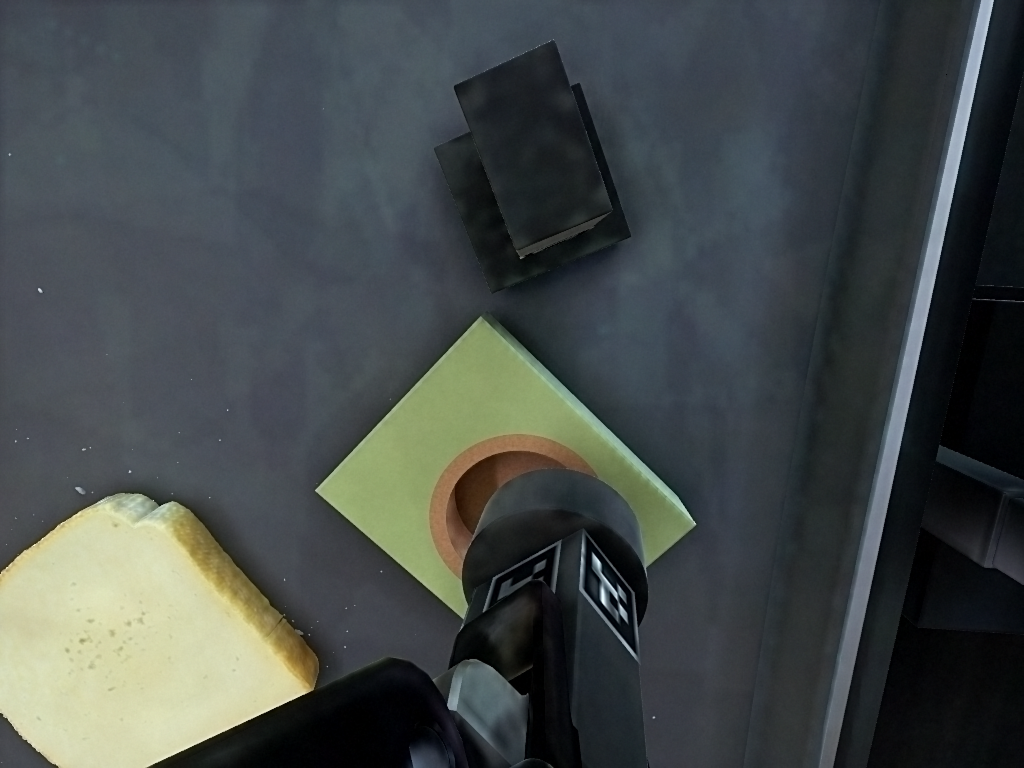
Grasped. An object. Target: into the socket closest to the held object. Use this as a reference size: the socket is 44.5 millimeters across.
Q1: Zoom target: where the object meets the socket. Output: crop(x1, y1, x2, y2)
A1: crop(380, 330, 790, 740)
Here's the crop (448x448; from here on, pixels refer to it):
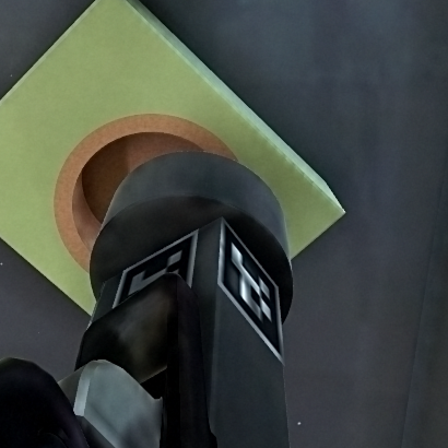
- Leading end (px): (195, 230)

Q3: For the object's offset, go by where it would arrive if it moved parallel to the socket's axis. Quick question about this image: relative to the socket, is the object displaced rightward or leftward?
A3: It's displaced rightward.

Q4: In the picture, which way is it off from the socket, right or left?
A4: right
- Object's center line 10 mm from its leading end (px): (191, 257)

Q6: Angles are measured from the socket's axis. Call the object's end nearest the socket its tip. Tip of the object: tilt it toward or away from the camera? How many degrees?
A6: Away, 5°
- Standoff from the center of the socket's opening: 21.3 mm

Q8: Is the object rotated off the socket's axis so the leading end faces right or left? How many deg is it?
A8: 7° right

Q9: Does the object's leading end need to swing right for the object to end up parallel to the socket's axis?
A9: No
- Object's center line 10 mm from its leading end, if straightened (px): (197, 253)
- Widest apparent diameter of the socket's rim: 161 px
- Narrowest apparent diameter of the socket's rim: 147 px
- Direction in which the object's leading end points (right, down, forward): [0.16, -0.30, 0.94]

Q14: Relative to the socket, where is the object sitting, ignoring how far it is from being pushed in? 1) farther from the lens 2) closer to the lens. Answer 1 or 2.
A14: 2

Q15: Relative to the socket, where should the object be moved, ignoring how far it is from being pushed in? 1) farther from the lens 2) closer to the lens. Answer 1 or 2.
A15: 1
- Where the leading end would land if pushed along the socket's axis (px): (191, 190)
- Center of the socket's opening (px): (151, 208)
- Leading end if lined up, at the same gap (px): (149, 250)
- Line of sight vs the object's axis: 35°
